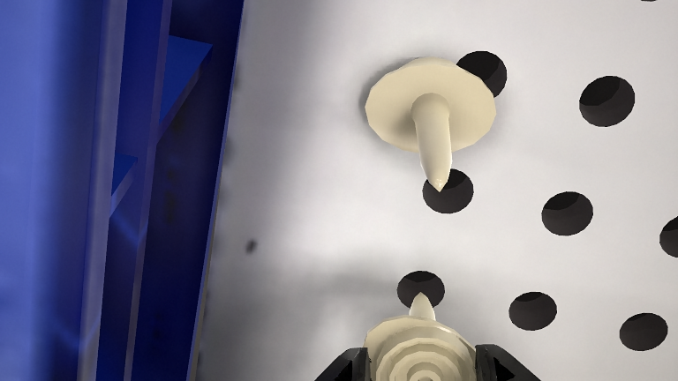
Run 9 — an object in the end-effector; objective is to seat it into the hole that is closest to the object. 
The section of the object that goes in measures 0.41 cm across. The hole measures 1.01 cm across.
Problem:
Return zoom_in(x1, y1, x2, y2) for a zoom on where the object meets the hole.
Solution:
zoom_in(310, 181, 510, 381)
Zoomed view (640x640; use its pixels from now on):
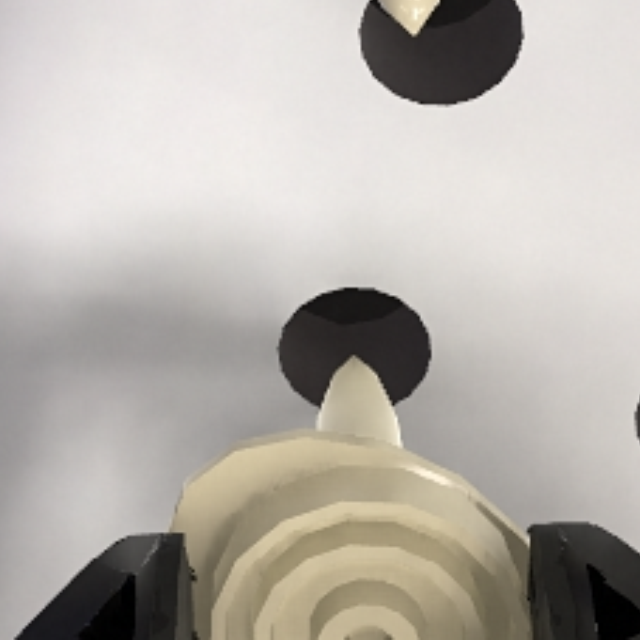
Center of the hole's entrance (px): (354, 351)
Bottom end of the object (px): (353, 355)
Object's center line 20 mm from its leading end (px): (360, 490)
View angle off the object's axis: 23.6°
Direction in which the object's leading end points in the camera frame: [0.08, -0.28, 0.96]
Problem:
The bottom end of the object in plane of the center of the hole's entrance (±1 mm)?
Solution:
Yes
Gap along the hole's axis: 0 mm
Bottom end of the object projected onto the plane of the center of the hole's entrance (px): (353, 351)
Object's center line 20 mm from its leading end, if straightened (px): (363, 543)
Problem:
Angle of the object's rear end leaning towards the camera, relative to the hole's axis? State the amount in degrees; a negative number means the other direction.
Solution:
10.6
